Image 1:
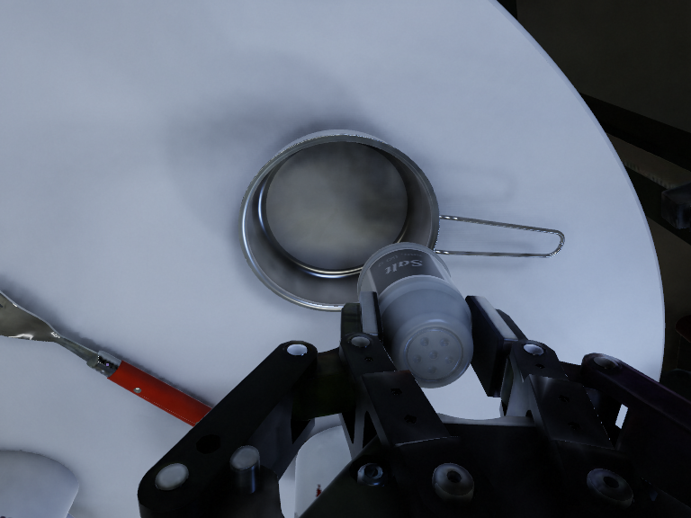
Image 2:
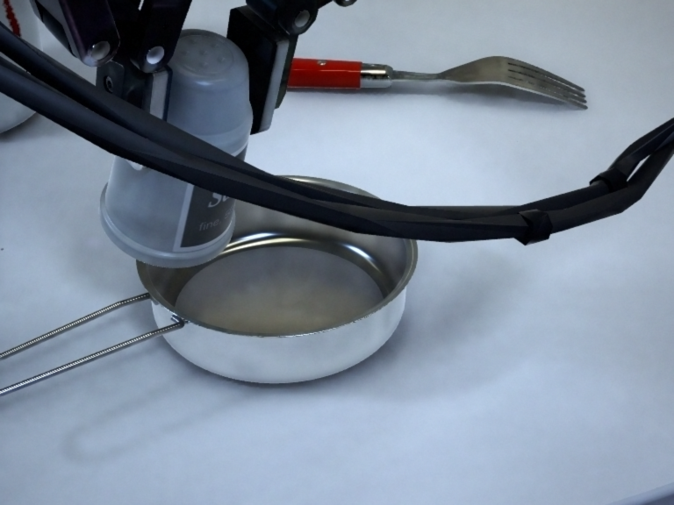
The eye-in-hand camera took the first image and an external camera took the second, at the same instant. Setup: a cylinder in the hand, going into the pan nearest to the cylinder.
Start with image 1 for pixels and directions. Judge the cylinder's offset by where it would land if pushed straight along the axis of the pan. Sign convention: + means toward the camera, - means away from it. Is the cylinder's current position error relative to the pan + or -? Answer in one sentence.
The error is -.

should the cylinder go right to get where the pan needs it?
no

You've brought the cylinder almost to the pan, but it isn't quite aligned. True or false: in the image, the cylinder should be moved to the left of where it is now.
True

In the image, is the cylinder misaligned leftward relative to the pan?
No

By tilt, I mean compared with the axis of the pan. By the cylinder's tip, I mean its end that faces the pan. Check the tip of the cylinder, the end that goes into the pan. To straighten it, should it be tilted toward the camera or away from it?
Toward the camera

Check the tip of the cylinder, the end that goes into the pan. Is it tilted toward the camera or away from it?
Away from it

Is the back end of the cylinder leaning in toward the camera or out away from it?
toward
